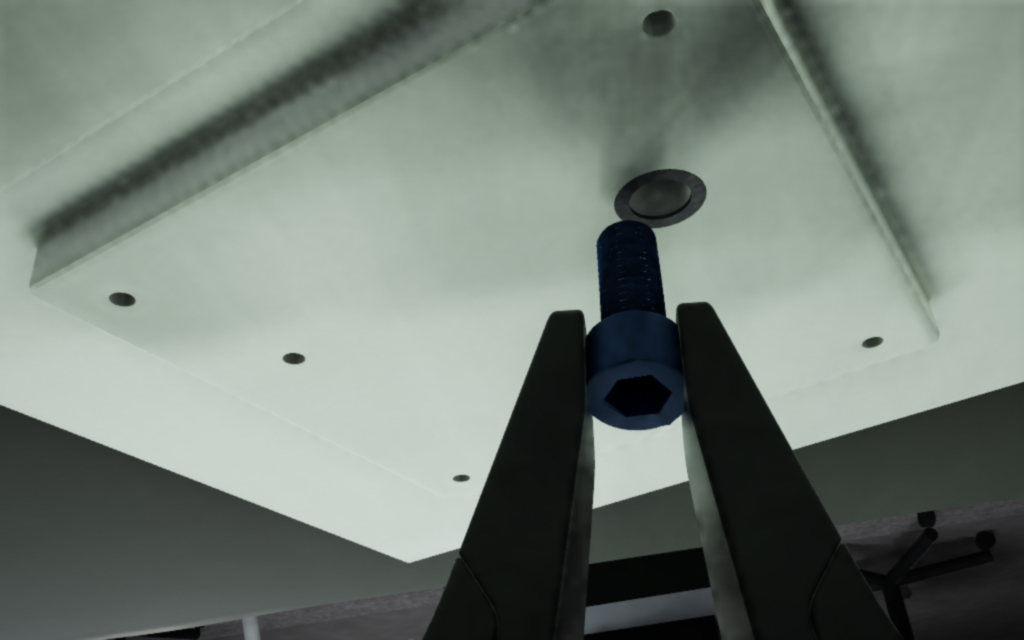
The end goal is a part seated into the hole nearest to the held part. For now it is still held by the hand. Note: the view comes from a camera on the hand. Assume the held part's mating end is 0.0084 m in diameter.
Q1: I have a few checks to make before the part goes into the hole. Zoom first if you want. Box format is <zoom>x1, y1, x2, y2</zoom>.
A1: <zoom>460, 130, 780, 450</zoom>
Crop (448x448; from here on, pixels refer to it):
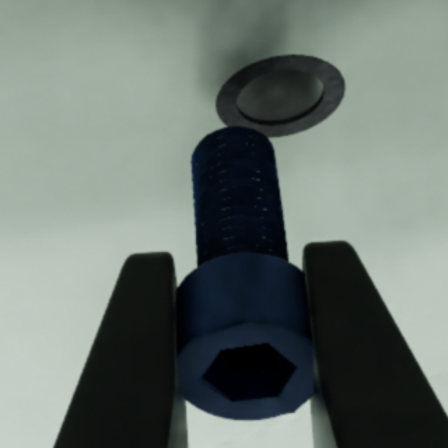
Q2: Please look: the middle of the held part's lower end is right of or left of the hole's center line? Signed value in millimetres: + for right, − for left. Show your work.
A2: Leading end at (232, 156), hole at (280, 98)
Gap along the axis ≈ 6.1 mm
Pushed straight in, it lands at (224, 108)
Its miss has a component of 56.4 px left
Scale that way ≈ 10.02 px/mm
Offset = 56.4 / 10.02 = 5.6 mm
So: -5.6
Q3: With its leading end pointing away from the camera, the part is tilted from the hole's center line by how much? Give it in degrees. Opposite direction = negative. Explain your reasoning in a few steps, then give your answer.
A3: If it were straight, the part would be seen about 54° from end-on
It's seen about 39° from end-on
Its back end leans 54 - 39 = 15° closer to the camera, so its leading end points farther from the camera
So: 15
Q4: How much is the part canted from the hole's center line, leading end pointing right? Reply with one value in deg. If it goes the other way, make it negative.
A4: 3
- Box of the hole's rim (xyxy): [236, 69, 323, 125]
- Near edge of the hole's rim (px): (276, 70)
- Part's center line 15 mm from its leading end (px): (239, 259)
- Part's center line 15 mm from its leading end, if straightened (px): (254, 285)
